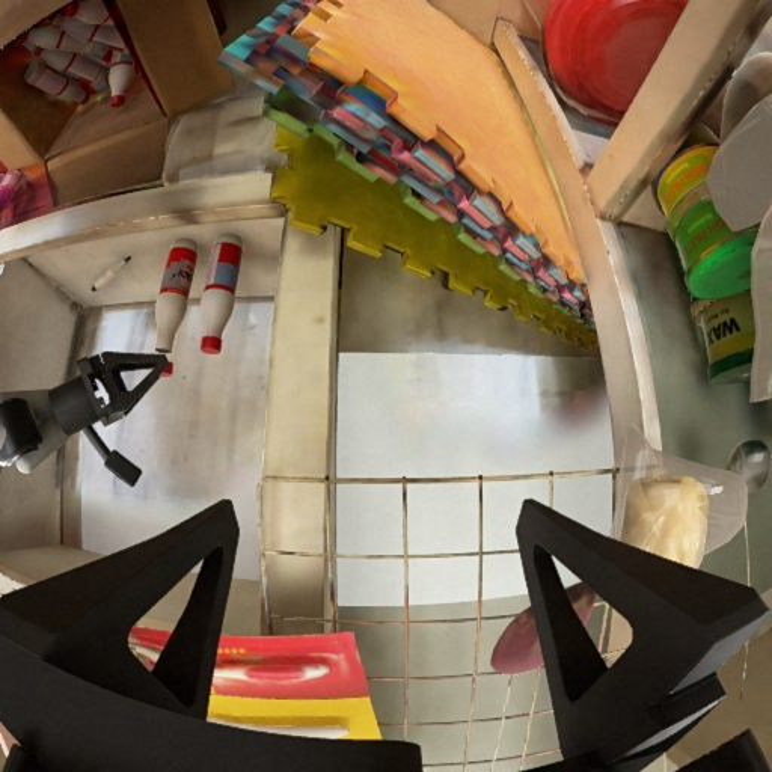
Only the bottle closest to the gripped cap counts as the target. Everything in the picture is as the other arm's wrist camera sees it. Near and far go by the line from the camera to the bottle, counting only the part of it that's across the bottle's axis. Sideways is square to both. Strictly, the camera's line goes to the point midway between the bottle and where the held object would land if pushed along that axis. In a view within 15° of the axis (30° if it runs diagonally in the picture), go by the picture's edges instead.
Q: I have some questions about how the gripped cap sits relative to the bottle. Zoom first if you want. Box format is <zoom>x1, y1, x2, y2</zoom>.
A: <zoom>70, 290, 230, 450</zoom>
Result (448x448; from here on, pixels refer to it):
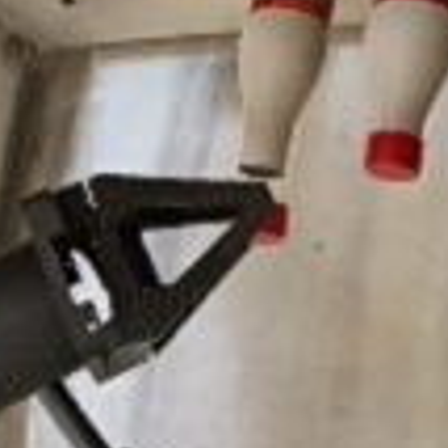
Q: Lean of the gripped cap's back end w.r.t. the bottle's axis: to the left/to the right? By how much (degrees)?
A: Right, 6°
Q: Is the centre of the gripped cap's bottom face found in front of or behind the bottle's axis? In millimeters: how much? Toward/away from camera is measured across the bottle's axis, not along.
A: Unclear from this view: somewhere between 3 mm in front and 23 mm behind. I'd look again from closer, or from another side.
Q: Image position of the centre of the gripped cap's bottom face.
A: (260, 206)
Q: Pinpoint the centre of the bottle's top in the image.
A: (261, 172)
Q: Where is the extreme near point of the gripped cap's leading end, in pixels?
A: (262, 198)
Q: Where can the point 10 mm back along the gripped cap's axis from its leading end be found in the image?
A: (260, 229)
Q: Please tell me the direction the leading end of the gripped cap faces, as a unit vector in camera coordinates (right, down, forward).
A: [-0.09, -0.98, 0.17]
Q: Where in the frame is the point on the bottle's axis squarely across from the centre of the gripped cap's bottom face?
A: (256, 204)
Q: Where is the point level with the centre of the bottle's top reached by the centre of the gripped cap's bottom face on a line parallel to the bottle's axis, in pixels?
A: (265, 174)
